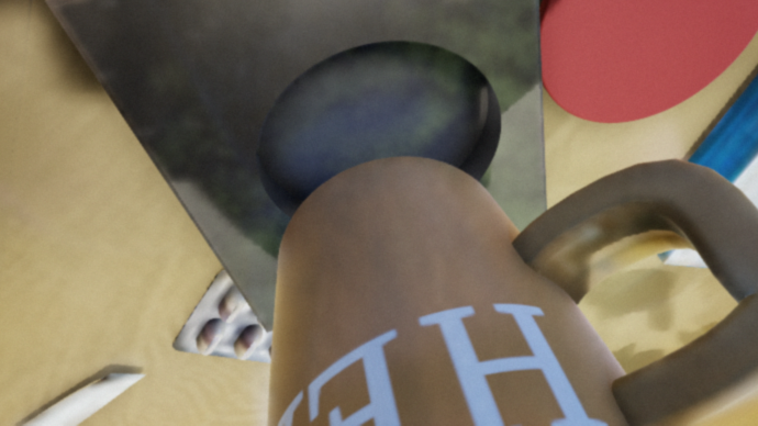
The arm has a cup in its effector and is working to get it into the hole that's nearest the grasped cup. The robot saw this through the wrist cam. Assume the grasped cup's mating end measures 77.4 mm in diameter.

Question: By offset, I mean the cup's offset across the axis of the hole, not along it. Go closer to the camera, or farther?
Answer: Closer.
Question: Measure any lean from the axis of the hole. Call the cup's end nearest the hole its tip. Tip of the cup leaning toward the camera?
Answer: No
